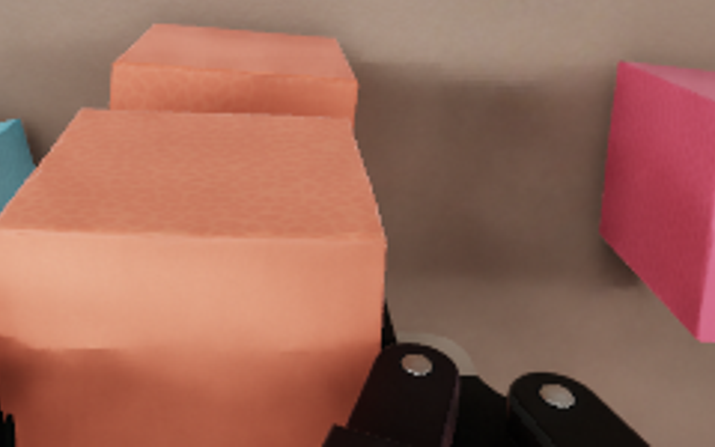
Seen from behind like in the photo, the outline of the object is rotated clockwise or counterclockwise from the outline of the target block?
counterclockwise

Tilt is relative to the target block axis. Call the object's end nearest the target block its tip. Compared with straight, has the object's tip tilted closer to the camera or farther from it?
Closer to the camera.

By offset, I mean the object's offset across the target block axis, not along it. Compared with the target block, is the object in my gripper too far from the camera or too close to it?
It's too far from the camera.

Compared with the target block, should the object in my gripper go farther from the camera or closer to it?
It should go closer to the camera.

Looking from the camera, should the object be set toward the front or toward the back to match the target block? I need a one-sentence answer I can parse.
It should be set toward the front.
